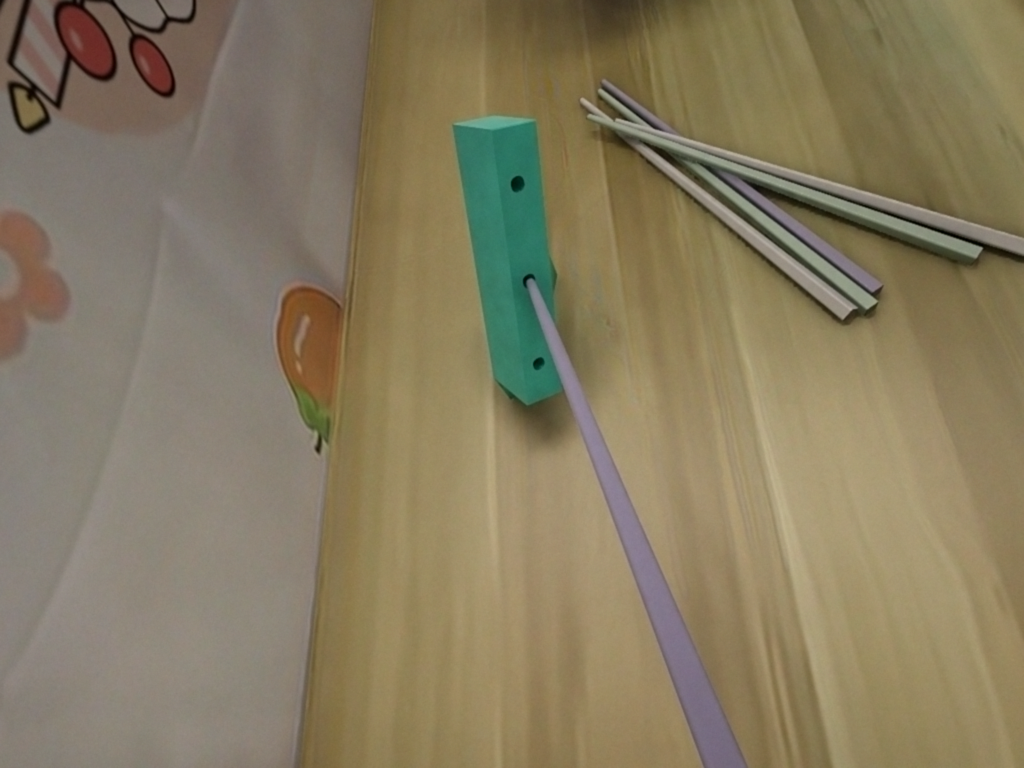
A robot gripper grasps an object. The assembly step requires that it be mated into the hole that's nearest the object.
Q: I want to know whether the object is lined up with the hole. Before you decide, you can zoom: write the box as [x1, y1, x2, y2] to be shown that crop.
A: [510, 240, 610, 340]
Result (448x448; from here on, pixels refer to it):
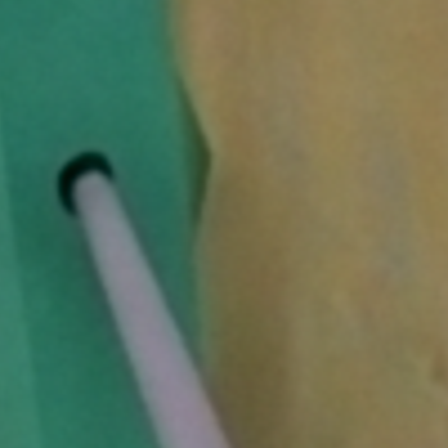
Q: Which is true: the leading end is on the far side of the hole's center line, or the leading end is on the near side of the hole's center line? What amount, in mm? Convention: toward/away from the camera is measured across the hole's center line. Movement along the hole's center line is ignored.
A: near side, 1 mm
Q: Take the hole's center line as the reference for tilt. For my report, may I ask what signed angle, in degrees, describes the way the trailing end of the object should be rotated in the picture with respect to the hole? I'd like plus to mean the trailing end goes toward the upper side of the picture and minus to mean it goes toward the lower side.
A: +17°
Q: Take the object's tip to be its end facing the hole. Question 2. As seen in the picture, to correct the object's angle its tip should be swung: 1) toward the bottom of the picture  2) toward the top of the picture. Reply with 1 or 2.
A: 1
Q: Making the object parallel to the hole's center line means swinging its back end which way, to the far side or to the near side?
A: far side
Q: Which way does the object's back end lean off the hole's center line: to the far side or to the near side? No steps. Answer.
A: near side
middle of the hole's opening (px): (85, 184)
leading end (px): (91, 189)
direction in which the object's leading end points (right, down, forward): [-0.14, -0.56, 0.82]
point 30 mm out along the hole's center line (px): (253, 269)
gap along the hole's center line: 2 mm
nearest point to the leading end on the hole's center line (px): (96, 189)
